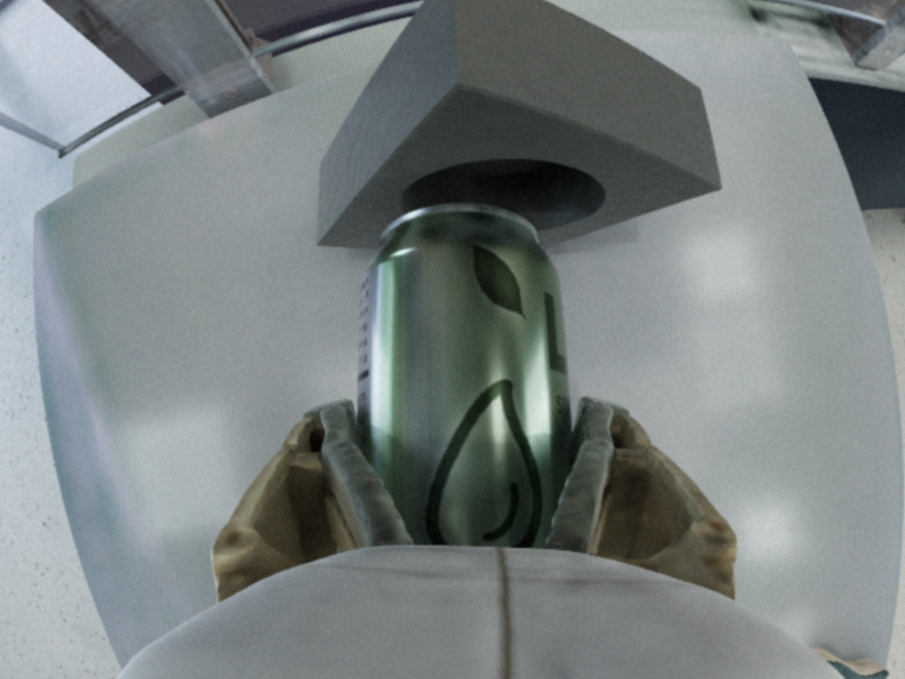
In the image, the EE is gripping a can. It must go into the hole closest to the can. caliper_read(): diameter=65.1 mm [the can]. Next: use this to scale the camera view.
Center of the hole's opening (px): [503, 203]
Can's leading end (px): [459, 243]
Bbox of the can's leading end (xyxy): [380, 201, 537, 274]
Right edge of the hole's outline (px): [603, 203]
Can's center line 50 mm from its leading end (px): [463, 388]
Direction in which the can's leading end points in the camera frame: [-0.02, -0.99, 0.16]
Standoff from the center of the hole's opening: 15 mm
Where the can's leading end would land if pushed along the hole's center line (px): [457, 203]
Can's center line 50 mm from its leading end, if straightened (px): [463, 391]

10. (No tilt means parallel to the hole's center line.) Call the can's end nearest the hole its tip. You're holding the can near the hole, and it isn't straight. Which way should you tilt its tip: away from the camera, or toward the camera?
toward

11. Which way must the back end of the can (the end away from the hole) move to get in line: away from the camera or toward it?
Away from the camera

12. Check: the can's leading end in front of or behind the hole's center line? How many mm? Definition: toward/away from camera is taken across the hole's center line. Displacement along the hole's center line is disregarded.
In front, 2 mm
